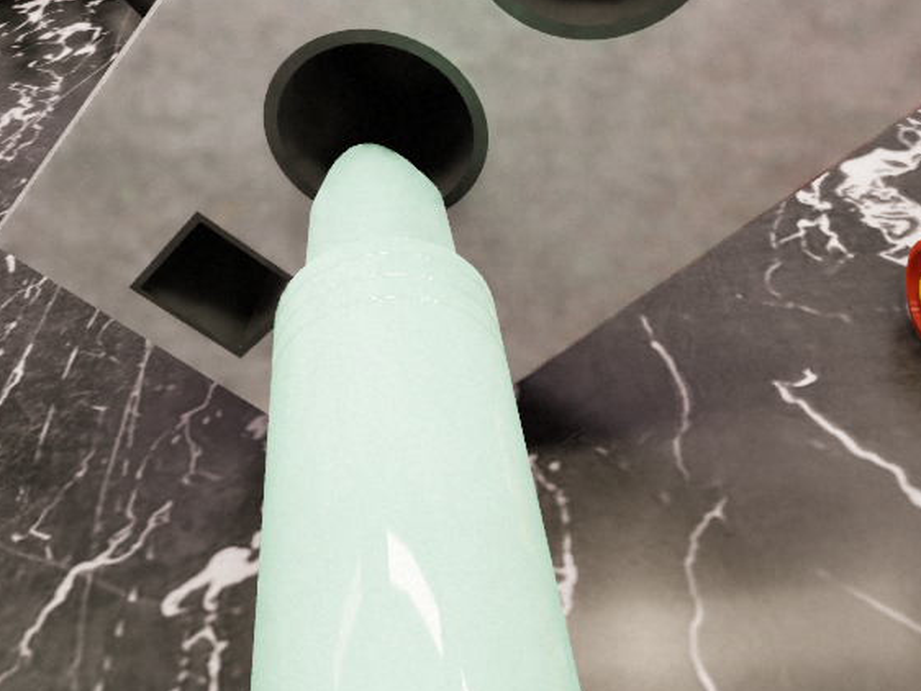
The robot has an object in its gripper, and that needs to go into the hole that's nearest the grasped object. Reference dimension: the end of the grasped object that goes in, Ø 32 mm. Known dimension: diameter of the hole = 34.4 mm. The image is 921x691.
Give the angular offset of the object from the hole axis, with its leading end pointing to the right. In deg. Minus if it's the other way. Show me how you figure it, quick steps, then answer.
Leading end at (374, 179)
50 mm back along its center line: (391, 393)
If it were straight, that would be at (309, 390)
The difference has a component of 78.8 px to the right
At about 7.43 px/mm, that's 78.8 / 7.43 = 10.6 mm
Its back end leans asin(10.6 / 50) = 12° that way, so its leading end points to the left
So: -12
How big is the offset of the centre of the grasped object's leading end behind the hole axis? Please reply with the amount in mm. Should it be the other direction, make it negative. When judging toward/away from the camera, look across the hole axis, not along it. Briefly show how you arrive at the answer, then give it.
Leading end at (374, 179), hole at (374, 133)
Gap along the axis ≈ 2.5 mm
Pushed straight in, it lands at (377, 171)
Its miss has a component of 35.2 px away from the viewer
Scale that way ≈ 4.7 px/mm
Offset = 35.2 / 4.7 = 7.5 mm
So: 7.5
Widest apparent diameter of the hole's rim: 200 px
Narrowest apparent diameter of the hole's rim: 166 px
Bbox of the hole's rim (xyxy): [277, 42, 474, 214]
